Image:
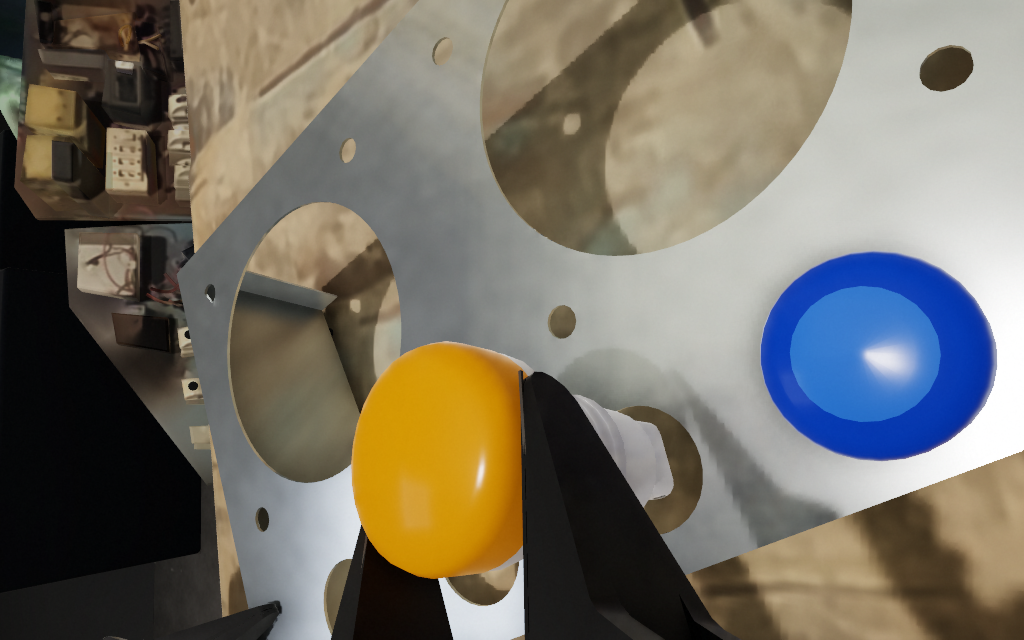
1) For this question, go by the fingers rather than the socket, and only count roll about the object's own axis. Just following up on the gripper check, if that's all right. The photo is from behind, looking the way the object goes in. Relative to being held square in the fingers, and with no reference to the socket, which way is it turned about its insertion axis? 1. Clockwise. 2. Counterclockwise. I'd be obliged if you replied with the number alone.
1
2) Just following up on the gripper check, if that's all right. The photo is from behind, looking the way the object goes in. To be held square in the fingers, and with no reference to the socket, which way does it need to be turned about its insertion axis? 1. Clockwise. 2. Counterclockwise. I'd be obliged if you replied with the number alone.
2
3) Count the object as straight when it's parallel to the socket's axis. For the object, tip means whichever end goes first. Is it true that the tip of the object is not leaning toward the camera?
No
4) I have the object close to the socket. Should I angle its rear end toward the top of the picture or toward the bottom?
Bottom
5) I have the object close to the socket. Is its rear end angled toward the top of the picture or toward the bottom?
Top
